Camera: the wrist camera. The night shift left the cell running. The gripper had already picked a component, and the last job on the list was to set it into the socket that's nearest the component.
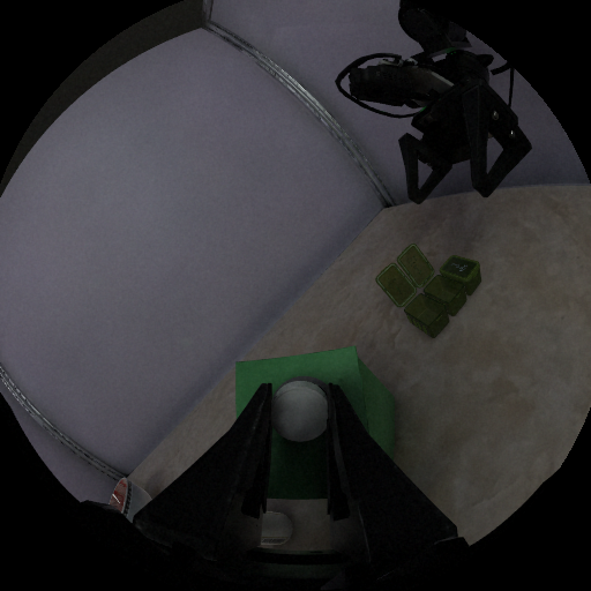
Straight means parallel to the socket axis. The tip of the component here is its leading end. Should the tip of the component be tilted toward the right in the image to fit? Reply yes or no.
yes
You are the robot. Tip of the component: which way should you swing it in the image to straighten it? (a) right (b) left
a
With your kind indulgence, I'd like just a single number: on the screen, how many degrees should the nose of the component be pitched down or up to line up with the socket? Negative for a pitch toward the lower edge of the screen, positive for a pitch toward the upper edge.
-20°
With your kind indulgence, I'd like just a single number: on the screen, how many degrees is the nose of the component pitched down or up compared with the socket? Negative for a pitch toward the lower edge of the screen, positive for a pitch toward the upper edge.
+20°
